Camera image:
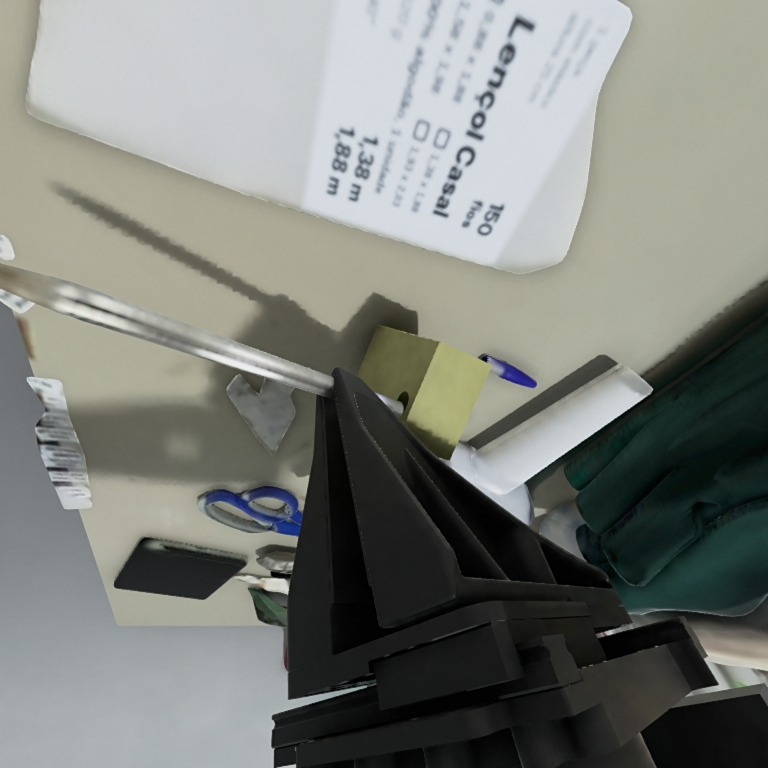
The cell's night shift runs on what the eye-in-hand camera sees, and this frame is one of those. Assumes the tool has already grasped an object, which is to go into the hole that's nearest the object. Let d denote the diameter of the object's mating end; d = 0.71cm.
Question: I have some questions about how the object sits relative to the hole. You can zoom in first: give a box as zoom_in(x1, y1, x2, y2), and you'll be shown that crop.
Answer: zoom_in(360, 360, 460, 460)
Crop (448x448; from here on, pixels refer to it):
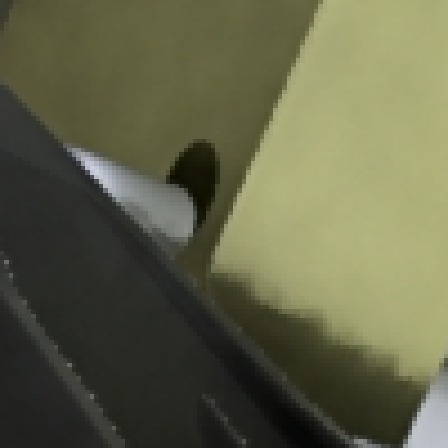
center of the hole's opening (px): (187, 192)
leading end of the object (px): (164, 222)
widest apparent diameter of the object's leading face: 79 px
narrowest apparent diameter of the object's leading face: 57 px
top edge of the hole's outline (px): (205, 140)
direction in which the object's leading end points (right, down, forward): [0.67, 0.26, 0.70]
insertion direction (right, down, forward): [0.85, 0.31, 0.42]
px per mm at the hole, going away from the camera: 5.0
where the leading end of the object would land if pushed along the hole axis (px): (189, 230)
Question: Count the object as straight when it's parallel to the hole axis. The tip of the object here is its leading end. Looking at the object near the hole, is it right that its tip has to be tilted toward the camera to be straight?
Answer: Yes
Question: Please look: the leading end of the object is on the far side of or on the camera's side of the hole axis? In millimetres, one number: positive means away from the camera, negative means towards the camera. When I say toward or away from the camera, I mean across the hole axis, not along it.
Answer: -3
